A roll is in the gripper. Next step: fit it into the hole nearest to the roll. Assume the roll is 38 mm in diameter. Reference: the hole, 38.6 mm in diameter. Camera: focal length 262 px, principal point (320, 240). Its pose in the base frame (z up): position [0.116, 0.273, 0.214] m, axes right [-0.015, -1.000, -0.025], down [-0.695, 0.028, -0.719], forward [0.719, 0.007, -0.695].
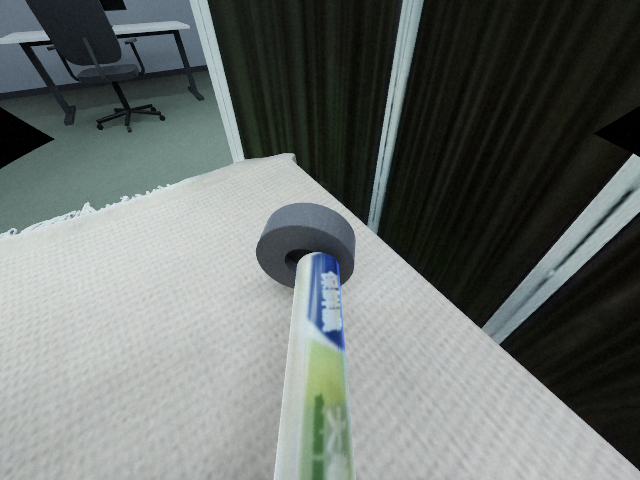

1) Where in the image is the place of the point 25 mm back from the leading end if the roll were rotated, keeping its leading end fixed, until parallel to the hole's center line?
(313, 289)
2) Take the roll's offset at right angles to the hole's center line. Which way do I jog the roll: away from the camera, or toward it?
away
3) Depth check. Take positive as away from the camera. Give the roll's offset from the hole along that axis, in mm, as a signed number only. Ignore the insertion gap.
-9
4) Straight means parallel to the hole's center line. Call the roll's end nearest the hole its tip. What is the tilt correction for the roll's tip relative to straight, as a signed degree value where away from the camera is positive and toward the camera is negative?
-8.6°
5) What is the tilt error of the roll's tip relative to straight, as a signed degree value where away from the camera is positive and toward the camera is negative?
+8.6°
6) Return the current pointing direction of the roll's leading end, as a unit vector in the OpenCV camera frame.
[0.00, -0.60, 0.80]
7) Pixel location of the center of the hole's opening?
(304, 263)
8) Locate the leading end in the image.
(317, 267)
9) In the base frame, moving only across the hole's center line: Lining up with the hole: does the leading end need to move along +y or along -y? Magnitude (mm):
15 mm +y
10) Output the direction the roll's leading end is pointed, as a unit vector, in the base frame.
[0.99, -0.02, -0.13]
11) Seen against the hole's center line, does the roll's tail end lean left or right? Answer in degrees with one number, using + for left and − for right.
-6.2
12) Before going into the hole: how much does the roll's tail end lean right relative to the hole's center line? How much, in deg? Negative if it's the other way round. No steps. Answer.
6.2
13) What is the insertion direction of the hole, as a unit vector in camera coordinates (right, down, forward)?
[0.14, -0.69, 0.71]
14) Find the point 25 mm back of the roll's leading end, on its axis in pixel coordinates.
(317, 287)
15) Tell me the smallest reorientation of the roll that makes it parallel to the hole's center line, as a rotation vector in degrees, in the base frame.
[-1, -7, -8]
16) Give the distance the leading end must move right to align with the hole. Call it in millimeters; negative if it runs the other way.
-13
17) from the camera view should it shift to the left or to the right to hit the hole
to the left
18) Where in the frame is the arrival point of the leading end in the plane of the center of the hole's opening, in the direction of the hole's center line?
(319, 259)
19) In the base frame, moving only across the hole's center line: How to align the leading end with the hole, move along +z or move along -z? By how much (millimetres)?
7 mm -z
